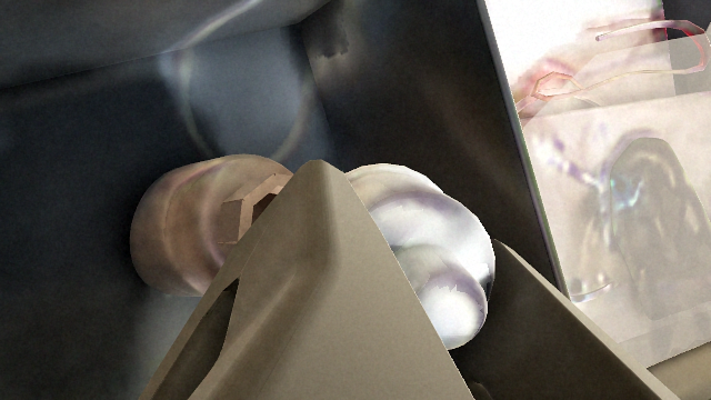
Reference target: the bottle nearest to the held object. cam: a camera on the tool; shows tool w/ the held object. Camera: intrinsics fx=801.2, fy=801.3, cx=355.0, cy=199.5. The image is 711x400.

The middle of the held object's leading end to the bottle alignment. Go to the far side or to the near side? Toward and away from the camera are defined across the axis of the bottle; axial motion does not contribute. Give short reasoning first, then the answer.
Leading end at (377, 246), bottle at (288, 226)
Gap along the axis ≈ 15.3 mm
Pushed straight on, it lands at (317, 247)
Its miss has a component of 27.7 px to the far side
Scale that way ≈ 7.87 px/mm
Offset = 27.7 / 7.87 = 3.5 mm
=> Near side
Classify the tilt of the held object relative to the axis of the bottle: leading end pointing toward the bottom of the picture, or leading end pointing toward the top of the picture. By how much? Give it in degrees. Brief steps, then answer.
Leading end at (377, 246)
20 mm back along its center line: (444, 309)
If it were straight, that would be at (496, 243)
The difference has a component of 62.0 px toward the bottom of the picture
At about 12.81 px/mm, that's 62.0 / 12.81 = 4.8 mm
Its tail end leans asin(4.8 / 20) = 14° that way, so its leading end points toward the top of the picture
=> Up, 14 degrees
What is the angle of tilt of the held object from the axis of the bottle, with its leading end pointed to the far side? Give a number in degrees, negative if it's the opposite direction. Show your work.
Leading end at (377, 246)
20 mm back along its center line: (444, 309)
If it were straight, that would be at (496, 243)
The difference has a component of 47.6 px to the near side
At about 10.65 px/mm, that's 47.6 / 10.65 = 4.5 mm
Its tail end leans asin(4.5 / 20) = 13° that way, so its leading end points to the far side
=> 13
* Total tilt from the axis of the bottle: 19 degrees
